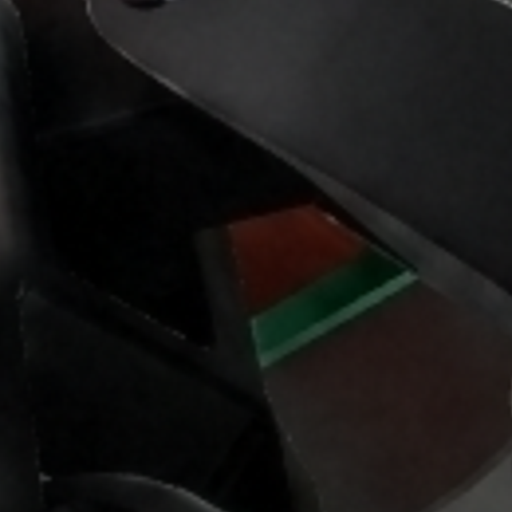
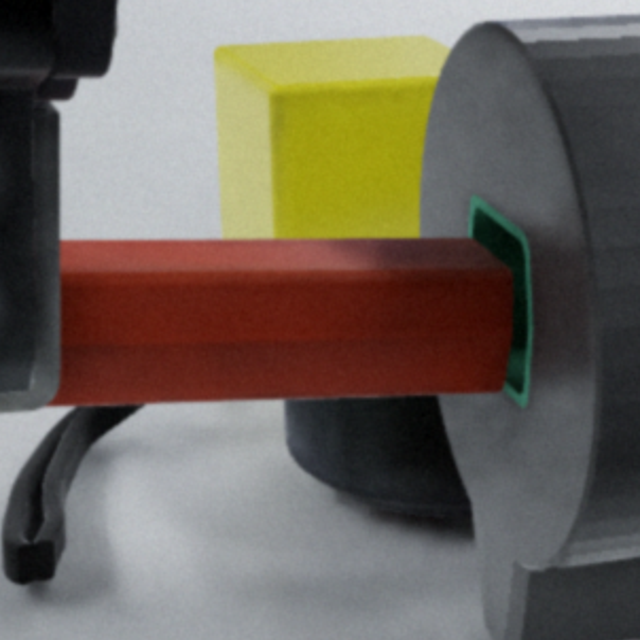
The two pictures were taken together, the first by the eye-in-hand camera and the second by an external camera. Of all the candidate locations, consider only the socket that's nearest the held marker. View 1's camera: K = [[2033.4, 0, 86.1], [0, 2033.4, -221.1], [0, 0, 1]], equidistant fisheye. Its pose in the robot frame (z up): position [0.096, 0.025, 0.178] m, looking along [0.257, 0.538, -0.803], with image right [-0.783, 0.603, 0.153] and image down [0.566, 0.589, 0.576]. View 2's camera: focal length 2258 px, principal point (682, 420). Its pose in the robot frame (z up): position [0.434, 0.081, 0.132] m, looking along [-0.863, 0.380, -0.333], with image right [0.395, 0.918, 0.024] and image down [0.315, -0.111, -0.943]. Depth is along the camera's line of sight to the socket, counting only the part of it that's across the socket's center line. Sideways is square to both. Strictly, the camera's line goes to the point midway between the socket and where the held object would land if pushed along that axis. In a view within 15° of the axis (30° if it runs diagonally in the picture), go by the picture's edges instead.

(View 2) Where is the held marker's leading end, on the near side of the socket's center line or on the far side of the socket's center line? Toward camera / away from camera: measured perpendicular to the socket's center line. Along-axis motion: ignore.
Near side
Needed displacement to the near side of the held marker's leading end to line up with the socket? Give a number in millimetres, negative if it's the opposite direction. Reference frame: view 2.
-2.4
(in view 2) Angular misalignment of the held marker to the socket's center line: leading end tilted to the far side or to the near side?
Far side
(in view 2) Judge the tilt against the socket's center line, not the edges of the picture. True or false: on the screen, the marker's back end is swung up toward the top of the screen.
True
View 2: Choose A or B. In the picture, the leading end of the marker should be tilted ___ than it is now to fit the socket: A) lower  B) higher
B
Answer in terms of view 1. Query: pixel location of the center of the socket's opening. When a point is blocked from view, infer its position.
(316, 231)
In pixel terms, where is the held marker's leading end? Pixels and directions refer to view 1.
(278, 227)
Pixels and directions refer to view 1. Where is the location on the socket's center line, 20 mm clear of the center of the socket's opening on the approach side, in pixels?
(205, 138)
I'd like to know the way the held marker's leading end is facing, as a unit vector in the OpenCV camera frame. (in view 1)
[0.60, 0.53, 0.60]
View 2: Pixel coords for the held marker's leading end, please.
(487, 314)
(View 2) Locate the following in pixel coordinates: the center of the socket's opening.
(498, 299)
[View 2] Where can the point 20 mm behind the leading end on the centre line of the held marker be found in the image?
(342, 316)
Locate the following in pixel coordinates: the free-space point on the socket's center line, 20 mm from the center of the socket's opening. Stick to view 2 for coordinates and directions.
(353, 313)
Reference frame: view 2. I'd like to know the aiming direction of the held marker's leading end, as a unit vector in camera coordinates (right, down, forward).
[0.91, -0.04, 0.42]
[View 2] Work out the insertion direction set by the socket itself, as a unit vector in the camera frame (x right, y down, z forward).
[0.92, -0.11, 0.38]
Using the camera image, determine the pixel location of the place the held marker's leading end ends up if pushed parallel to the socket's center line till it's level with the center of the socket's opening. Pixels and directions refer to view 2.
(505, 312)
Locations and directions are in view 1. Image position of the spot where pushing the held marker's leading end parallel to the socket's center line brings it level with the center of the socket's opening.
(291, 238)
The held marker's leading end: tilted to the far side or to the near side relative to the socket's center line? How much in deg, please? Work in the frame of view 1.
4° to the far side
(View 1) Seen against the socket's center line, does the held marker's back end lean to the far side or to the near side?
Near side
